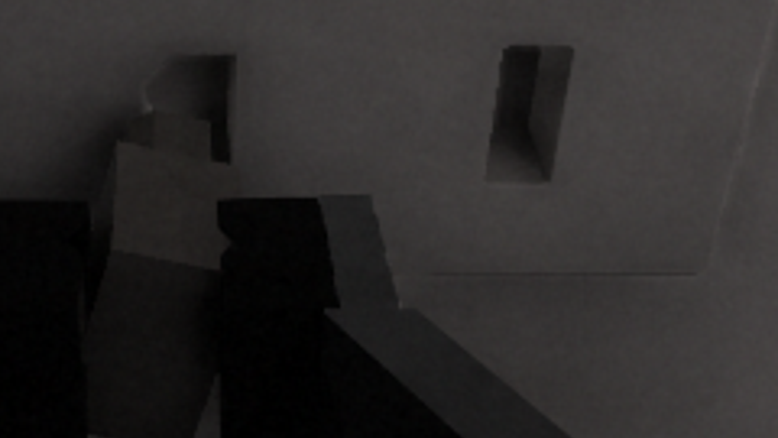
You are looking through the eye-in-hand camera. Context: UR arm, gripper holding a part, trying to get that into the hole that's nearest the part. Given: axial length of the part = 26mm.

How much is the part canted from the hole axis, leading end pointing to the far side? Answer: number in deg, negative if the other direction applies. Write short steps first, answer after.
If it were straight, the part would be seen about 43° from end-on
It's seen about 36° from end-on
Its tail end leans 43 - 36 = 7° to the near side, so its leading end points to the far side
=> 7
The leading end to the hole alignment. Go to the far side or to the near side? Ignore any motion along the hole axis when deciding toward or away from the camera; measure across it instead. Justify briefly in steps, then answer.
Leading end at (152, 177), hole at (189, 122)
Gap along the axis ≈ 7.1 mm
Pushed straight in, it lands at (153, 132)
Its miss has a component of 10.4 px to the far side
Scale that way ≈ 6.97 px/mm
Offset = 10.4 / 6.97 = 1.5 mm
=> Near side
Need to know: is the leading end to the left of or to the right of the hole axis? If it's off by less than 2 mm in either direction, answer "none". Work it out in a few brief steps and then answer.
Leading end at (152, 177), hole at (189, 122)
Gap along the axis ≈ 7.1 mm
Pushed straight in, it lands at (153, 132)
Its miss has a component of 35.8 px left
Scale that way ≈ 8.99 px/mm
Offset = 35.8 / 8.99 = 4.0 mm
=> Left
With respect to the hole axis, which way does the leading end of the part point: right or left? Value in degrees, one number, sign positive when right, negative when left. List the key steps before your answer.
Leading end at (152, 177)
20 mm back along its center line: (151, 308)
If it were straight, that would be at (150, 326)
The difference has a component of 1.7 px right
At about 10.77 px/mm, that's 1.7 / 10.77 = 0.2 mm
Its tail end leans asin(0.2 / 20) = 1° that way, so its leading end points left
=> -1
